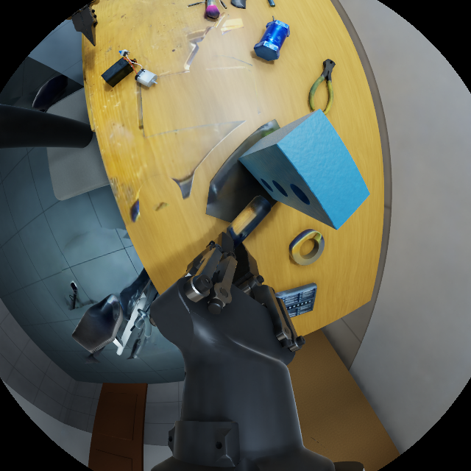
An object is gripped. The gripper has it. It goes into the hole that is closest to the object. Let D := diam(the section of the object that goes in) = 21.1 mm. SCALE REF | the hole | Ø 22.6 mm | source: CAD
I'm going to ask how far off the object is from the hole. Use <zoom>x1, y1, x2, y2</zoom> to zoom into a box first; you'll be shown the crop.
<zoom>210, 150, 320, 260</zoom>
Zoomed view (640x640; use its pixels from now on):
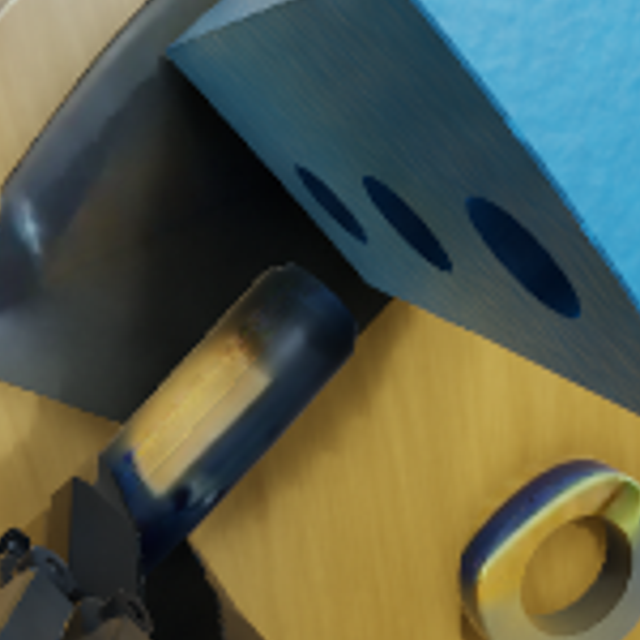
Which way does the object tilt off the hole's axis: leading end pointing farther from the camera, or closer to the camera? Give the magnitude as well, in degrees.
Farther, 3.3 deg
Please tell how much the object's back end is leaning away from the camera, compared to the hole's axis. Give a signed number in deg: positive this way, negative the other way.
-3.3
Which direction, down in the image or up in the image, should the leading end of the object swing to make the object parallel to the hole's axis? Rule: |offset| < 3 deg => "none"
Down
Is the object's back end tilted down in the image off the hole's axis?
Yes
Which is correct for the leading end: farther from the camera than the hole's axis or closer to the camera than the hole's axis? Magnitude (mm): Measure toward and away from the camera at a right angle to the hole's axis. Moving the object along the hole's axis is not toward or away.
Can't tell exactly from this view: probably between 15.0 mm closer and 1.0 mm farther. I'd look again from closer, or from another side.
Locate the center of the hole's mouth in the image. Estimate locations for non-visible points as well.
(407, 224)
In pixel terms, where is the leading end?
(324, 295)
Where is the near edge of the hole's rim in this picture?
(417, 215)
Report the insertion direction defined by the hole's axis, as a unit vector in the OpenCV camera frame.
[0.73, -0.67, -0.13]
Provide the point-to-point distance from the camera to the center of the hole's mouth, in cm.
19.4 cm
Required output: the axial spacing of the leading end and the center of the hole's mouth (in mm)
19.5 mm
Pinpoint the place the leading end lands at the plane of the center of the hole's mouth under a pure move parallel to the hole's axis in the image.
(405, 220)
